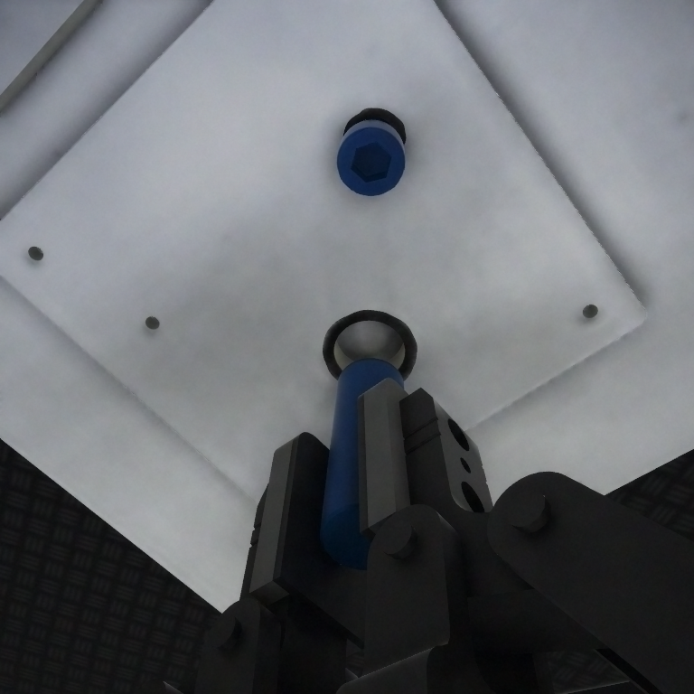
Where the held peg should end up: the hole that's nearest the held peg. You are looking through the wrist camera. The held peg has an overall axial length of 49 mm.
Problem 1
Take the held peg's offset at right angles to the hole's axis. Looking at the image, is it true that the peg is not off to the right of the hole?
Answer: No

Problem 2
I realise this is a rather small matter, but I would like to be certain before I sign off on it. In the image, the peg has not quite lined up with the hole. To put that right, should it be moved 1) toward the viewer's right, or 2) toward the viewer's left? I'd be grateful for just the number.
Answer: 2

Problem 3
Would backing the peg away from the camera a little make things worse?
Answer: Yes

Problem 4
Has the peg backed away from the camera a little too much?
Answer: Yes

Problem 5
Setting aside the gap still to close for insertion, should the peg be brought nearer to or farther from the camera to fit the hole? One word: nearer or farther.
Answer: nearer
